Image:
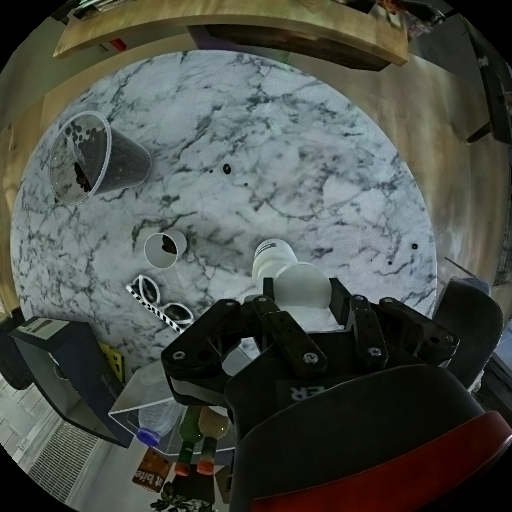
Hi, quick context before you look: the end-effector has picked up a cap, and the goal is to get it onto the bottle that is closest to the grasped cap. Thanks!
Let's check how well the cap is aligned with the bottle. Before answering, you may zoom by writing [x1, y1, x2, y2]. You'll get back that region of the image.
[230, 230, 340, 340]
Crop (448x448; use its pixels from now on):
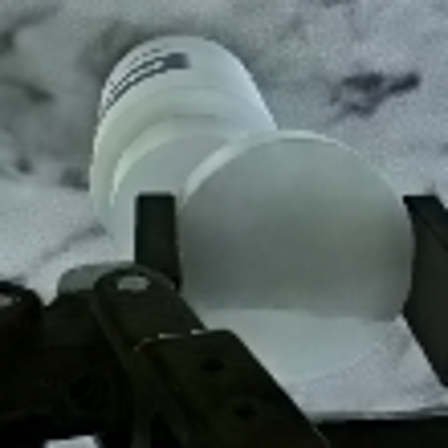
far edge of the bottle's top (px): [218, 293]
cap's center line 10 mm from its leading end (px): [291, 261]
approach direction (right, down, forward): [0.03, -0.27, 0.96]
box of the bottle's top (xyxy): [110, 135, 283, 295]
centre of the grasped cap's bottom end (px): [282, 248]

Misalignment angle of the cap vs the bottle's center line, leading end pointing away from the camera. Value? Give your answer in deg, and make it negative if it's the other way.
+10

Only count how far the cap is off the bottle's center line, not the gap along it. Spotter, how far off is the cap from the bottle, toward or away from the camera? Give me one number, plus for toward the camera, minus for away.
+4 mm

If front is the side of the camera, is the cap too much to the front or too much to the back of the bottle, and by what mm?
Too much to the front, 4 mm.
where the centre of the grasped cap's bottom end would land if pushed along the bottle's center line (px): [259, 185]
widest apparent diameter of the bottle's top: 175 px
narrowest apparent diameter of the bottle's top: 158 px
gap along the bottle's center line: 3.5 cm
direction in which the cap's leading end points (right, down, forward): [0.03, -0.09, 1.00]
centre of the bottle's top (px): [197, 218]
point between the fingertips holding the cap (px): [282, 238]
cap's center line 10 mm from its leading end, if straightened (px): [290, 270]
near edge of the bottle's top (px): [174, 138]
